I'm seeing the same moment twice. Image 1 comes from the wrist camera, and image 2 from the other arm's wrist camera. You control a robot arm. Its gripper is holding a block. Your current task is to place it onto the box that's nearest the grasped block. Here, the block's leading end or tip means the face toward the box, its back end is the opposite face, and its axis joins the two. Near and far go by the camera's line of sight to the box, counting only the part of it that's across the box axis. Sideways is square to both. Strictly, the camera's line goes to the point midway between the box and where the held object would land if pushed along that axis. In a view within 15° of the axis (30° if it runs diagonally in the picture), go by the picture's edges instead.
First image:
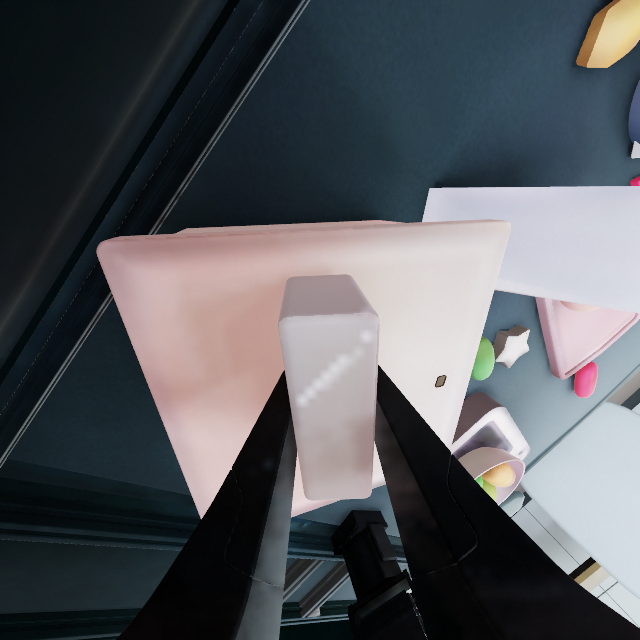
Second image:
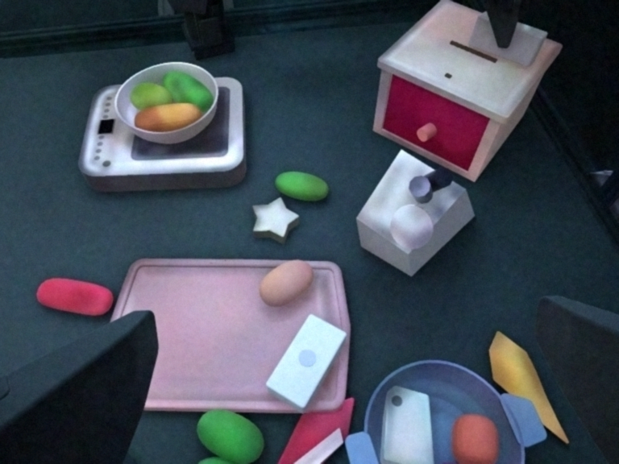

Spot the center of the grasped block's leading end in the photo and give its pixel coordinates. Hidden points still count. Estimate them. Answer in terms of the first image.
(325, 361)
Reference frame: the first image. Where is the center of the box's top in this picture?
(348, 401)
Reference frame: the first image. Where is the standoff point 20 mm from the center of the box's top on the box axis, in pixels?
(367, 435)
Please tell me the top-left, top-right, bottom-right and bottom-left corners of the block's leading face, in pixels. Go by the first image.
(284, 276), (355, 271), (354, 422), (303, 426)
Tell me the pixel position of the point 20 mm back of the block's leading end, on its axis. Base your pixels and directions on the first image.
(328, 397)
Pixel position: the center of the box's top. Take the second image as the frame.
(471, 51)
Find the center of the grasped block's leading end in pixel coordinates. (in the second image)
(500, 53)
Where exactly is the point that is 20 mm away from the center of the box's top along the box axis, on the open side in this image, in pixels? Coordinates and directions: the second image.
(476, 36)
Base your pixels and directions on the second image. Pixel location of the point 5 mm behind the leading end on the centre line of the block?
(502, 48)
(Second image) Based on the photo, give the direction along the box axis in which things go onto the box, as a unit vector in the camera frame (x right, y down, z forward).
[0.00, 0.55, 0.84]
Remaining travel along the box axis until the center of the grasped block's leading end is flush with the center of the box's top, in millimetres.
3.8 mm
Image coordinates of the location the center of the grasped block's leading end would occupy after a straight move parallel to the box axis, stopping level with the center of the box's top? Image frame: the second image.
(499, 56)
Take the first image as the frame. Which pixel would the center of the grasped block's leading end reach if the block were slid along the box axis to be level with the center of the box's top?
(322, 356)
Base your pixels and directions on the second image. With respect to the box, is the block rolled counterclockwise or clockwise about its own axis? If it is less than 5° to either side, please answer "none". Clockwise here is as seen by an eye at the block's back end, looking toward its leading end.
none
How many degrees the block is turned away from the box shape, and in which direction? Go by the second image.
2° counterclockwise
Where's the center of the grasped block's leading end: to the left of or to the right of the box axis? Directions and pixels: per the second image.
Right
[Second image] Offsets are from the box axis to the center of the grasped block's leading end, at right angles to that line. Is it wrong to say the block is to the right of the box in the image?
No
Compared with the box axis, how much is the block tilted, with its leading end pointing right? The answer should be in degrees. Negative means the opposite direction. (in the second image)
-2
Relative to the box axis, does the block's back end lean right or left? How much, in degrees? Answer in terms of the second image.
Right, 2°
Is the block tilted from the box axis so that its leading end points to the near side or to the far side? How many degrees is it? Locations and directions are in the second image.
Near side, 15°
